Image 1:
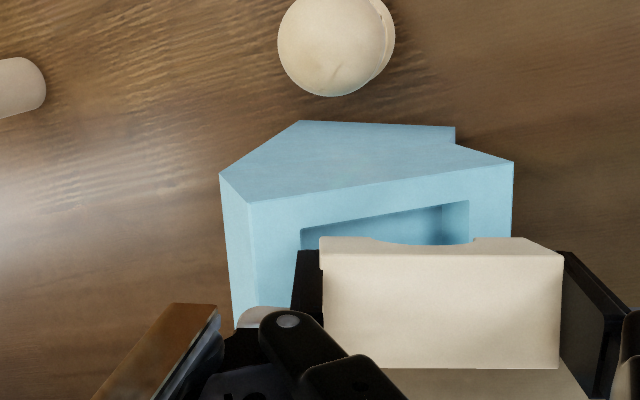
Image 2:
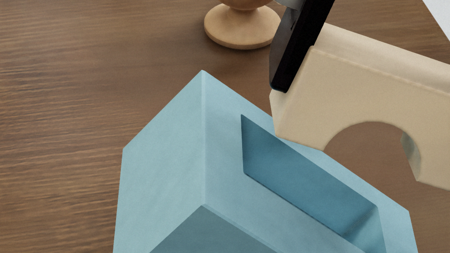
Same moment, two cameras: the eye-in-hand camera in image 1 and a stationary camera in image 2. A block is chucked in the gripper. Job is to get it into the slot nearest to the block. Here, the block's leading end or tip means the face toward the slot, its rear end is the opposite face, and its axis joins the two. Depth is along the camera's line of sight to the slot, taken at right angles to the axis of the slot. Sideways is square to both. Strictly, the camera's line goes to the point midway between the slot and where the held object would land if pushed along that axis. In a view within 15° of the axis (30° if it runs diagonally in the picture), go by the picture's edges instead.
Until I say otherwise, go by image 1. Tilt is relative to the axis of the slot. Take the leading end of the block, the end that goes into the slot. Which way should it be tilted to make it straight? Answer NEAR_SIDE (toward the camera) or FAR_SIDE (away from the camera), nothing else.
NEAR_SIDE

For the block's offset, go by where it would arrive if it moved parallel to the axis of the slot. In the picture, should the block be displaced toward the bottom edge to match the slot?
No

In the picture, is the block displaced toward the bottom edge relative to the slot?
Yes

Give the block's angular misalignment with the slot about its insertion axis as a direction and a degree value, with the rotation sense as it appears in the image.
clockwise 5 deg

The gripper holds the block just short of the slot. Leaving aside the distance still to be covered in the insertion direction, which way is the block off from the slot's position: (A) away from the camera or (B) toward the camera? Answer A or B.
B
